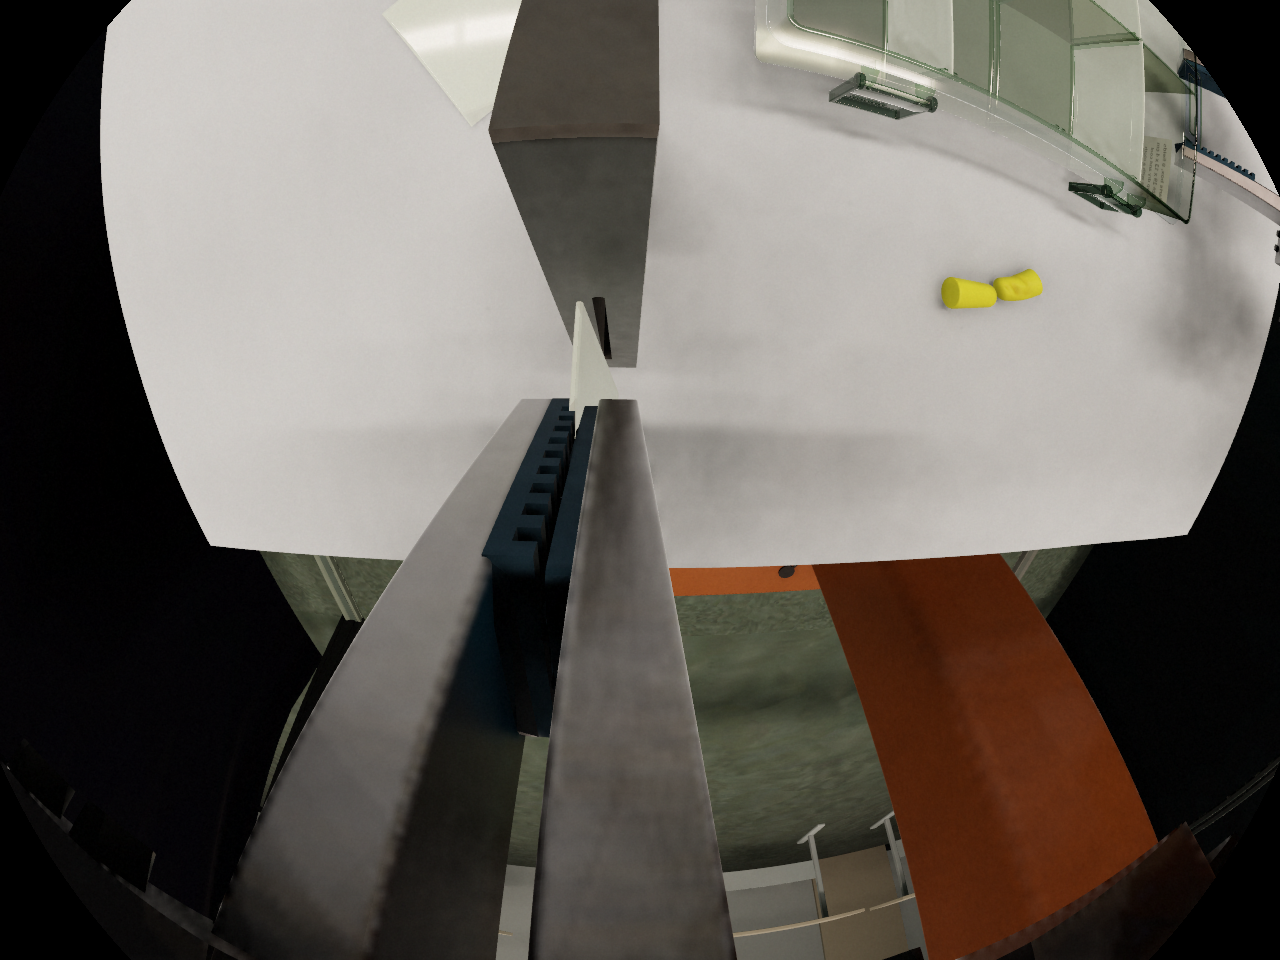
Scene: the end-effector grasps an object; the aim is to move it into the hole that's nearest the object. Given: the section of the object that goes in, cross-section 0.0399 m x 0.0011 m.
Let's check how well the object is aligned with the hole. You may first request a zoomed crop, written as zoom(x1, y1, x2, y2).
zoom(520, 220, 750, 450)
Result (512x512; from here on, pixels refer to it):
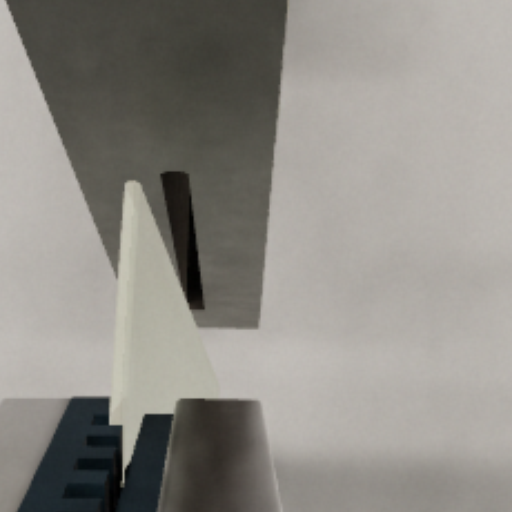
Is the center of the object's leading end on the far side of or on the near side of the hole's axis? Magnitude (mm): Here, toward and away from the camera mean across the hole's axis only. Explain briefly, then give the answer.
Leading end at x=181, y=296, hole at x=186, y=254
Gap along the axis ≈ 5.1 mm
Pushed straight in, it lands at x=182, y=239
Its miss has a component of 15.1 px to the near side
Scale that way ≈ 3.39 px/mm
Offset = 15.1 / 3.39 = 4.5 mm
Answer: 4.5 mm to the near side
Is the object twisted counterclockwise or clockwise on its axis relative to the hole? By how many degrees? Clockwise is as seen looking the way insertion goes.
7° counterclockwise
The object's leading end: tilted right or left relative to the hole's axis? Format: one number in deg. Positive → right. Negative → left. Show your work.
Leading end at x=181, y=296
10 mm back along its center line: x=176, y=407
If it were straight, that would be at x=178, y=411
The difference has a component of 1.4 px left
At about 12.1 px/mm, that's 1.4 / 12.1 = 0.1 mm
Its rear end leans asin(0.1 / 10) = 1° that way, so its leading end points right
Answer: 1
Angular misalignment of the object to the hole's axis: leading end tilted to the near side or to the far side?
Far side
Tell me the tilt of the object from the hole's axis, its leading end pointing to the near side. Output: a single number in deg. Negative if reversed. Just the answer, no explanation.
-9
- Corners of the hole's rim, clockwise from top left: x=159, y=171, x=188, y=171, x=204, y=310, x=186, y=309
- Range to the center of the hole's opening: 9.8 cm
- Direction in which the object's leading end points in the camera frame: [0.01, -0.99, 0.15]
